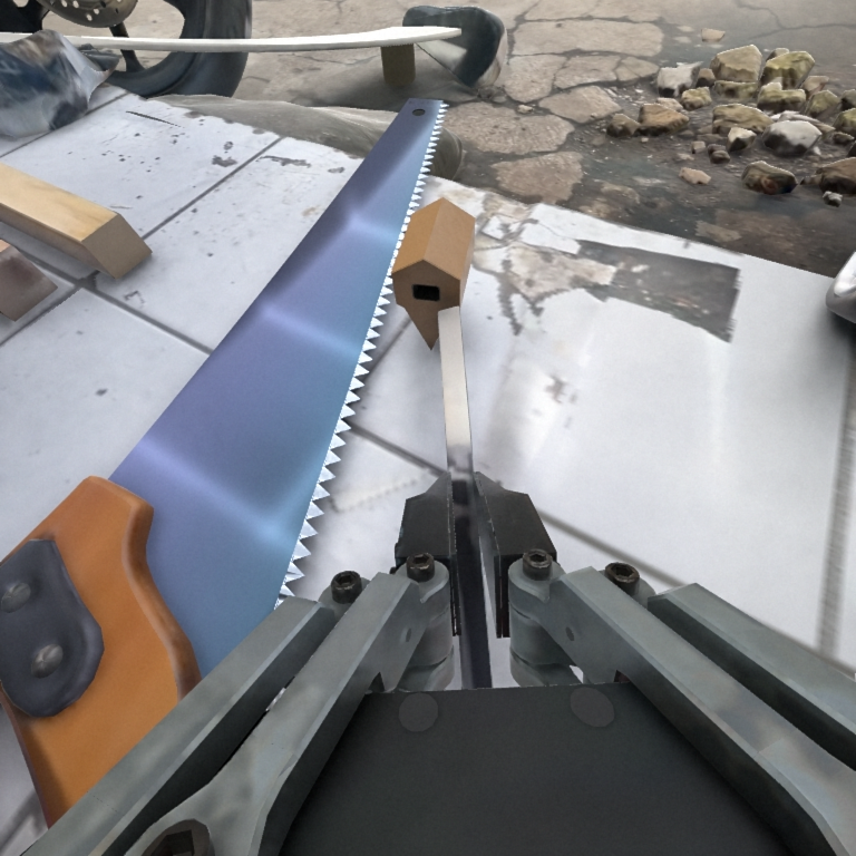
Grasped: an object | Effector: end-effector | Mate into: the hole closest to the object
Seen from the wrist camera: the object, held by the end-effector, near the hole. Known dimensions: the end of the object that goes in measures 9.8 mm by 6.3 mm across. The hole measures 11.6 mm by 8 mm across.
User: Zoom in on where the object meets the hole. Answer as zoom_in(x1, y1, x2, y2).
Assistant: zoom_in(420, 260, 550, 390)
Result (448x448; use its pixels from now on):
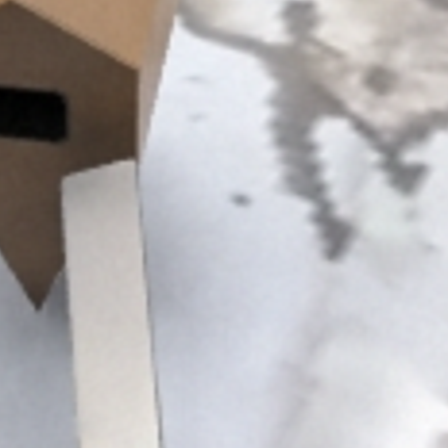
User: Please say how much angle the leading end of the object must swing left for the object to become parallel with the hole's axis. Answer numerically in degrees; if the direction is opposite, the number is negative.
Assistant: -14.8
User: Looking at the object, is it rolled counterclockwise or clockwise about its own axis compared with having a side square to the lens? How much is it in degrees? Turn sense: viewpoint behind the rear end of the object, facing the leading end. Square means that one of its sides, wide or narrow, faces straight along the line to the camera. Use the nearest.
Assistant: Counterclockwise, 6.2°
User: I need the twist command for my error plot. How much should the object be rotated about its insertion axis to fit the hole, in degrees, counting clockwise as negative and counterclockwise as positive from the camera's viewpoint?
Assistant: -8.1°
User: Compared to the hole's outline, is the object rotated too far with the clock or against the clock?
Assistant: against
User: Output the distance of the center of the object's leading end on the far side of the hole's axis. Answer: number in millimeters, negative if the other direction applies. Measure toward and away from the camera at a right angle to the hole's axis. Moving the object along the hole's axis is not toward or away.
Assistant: 2.1
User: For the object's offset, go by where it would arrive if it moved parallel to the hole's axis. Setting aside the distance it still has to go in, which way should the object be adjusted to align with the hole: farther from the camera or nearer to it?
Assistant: Nearer
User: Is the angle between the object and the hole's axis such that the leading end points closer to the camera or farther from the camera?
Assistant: Closer
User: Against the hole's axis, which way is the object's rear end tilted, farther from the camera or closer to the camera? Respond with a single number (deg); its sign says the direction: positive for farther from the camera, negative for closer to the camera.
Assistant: 1.7
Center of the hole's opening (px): [21, 114]
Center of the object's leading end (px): [101, 180]
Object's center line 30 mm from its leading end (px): [117, 385]
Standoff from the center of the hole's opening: 5.0 mm
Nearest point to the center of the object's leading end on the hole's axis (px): [12, 142]
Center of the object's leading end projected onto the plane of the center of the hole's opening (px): [108, 152]
